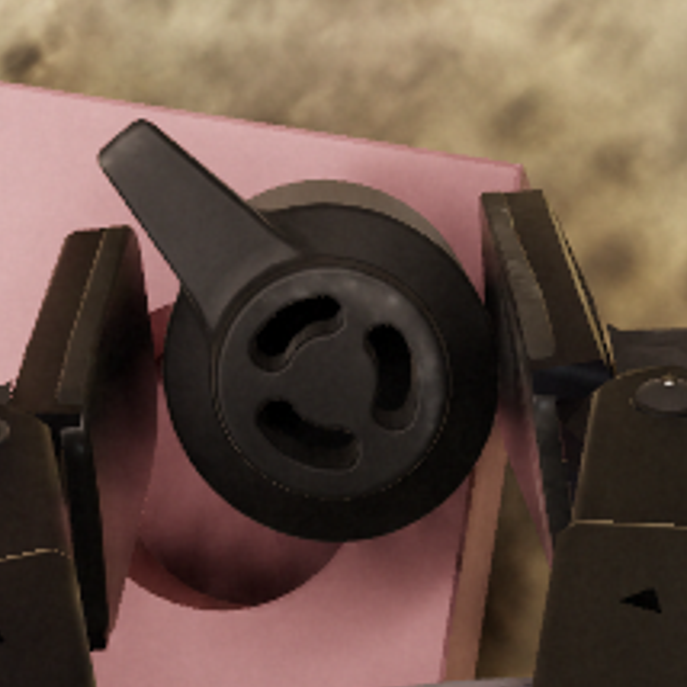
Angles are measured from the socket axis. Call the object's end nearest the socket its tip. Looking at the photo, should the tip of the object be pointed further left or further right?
It should be pointed further right.
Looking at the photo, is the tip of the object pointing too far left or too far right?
It's pointing too far left.
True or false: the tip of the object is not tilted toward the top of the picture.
False
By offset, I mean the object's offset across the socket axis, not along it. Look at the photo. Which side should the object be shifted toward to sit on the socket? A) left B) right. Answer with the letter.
A
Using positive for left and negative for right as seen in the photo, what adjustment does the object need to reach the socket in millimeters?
+12 mm
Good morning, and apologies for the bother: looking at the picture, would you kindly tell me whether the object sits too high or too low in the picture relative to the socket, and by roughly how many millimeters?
Too high, by 11 mm
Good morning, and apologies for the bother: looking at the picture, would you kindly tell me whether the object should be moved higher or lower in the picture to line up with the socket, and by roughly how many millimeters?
Lower, by 11 mm
